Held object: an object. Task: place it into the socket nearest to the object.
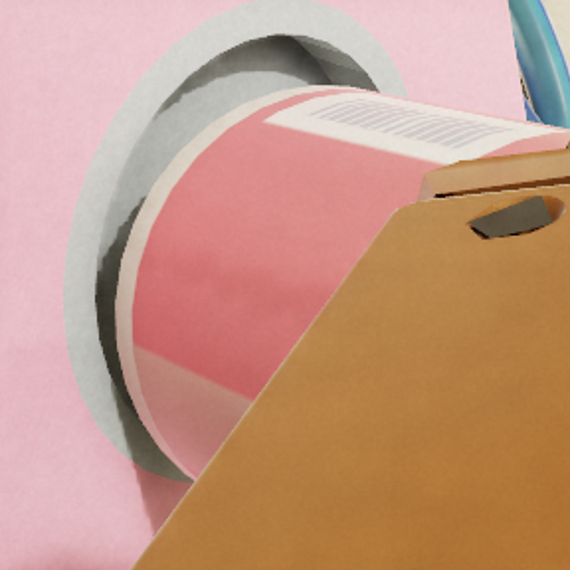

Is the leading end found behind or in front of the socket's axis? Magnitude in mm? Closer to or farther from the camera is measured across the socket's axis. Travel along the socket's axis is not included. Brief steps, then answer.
Leading end at (329, 306), socket at (268, 251)
Gap along the axis ≈ 17.1 mm
Pushed straight in, it lands at (258, 279)
Its miss has a component of 0.5 px toward the viewer
Scale that way ≈ 3.53 px/mm
Offset = 0.5 / 3.53 = 0.1 mm
Final answer: In front, 0.1 mm
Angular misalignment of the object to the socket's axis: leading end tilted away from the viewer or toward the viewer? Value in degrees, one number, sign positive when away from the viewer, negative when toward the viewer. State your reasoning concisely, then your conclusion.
If it were straight, the object would be seen about 54° from end-on
It's seen about 34° from end-on
Its back end leans 54 - 34 = 20° toward the viewer, so its leading end points away from the viewer
Final answer: +20
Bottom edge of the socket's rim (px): (196, 451)
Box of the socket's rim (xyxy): [94, 34, 403, 450]
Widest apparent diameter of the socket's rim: 430 px
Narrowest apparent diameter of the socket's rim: 289 px
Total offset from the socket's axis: 5.8 mm
